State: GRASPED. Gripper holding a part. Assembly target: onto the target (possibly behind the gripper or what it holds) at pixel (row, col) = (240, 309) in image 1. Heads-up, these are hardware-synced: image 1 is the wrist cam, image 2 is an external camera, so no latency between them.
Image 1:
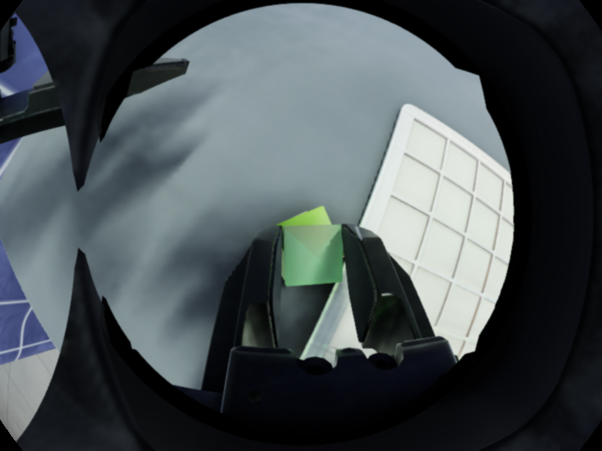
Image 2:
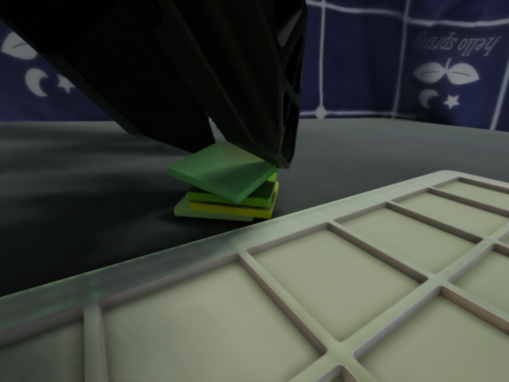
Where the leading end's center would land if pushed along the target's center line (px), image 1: [311, 254]
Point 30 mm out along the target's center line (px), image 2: [237, 90]
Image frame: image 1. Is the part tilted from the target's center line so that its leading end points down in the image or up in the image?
Up
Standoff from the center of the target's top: 5.2 mm
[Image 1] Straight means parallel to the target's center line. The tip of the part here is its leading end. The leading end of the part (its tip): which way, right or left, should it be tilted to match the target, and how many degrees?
Right, 7.1°
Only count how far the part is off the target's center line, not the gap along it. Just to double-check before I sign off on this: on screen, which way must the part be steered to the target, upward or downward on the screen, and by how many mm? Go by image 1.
Upward, 6.8 mm
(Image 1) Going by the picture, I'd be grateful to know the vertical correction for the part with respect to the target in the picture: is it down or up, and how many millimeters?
Up, 6.8 mm
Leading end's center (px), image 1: [312, 254]
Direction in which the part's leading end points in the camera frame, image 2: [-0.05, 0.84, 0.54]
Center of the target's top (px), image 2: [237, 180]
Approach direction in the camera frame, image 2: [-0.03, 0.93, 0.37]
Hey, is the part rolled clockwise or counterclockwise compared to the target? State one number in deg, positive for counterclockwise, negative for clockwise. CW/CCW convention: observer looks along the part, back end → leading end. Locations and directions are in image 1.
-20.8
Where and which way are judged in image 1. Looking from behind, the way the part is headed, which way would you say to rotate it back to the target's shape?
Counterclockwise.
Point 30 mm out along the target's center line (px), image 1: [318, 232]
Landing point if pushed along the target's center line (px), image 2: [227, 186]
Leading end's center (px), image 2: [227, 171]
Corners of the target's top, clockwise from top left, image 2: [186, 190], [213, 167], [278, 172], [270, 198]
